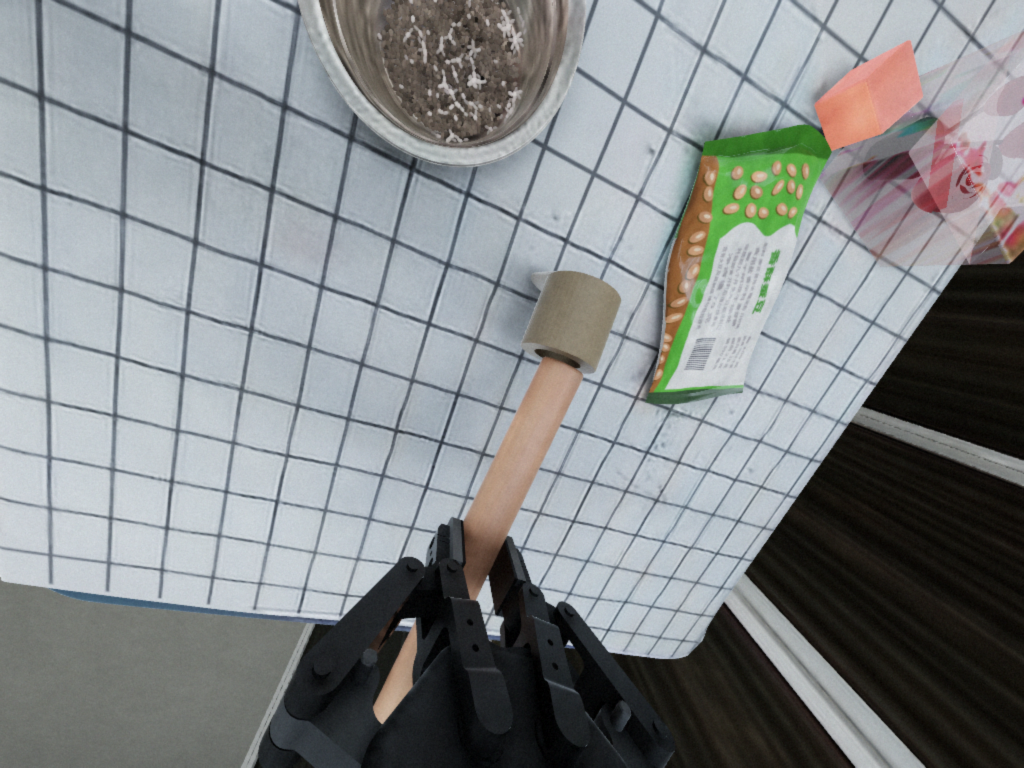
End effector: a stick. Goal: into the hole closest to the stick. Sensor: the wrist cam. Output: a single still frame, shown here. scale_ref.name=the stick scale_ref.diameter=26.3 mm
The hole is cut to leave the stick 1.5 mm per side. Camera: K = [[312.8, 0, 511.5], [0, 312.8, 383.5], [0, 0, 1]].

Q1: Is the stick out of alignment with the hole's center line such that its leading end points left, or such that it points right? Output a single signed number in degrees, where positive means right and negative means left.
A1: 5
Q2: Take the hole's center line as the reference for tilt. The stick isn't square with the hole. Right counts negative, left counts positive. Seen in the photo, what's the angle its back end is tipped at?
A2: 5°
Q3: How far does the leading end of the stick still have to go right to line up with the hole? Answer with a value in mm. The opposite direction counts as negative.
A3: -5.1
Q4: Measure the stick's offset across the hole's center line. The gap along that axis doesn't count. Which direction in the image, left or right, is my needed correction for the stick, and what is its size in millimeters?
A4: Left, 5.1 mm
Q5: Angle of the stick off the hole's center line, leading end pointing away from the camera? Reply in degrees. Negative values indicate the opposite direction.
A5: -4
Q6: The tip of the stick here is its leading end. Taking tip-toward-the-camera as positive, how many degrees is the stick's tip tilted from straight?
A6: 4 degrees
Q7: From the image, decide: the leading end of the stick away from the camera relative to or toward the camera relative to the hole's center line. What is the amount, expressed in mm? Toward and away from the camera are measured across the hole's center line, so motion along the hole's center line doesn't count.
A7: Can't tell exactly from this view: somewhere between 15.0 mm toward and 3.0 mm toward. I'd look again from closer, or from another side.
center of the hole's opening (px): (557, 359)
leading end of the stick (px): (563, 365)
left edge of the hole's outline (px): (534, 350)
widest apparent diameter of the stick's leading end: 45 px
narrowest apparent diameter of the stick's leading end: 6 px
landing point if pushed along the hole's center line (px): (565, 360)
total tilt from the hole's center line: 6 deg
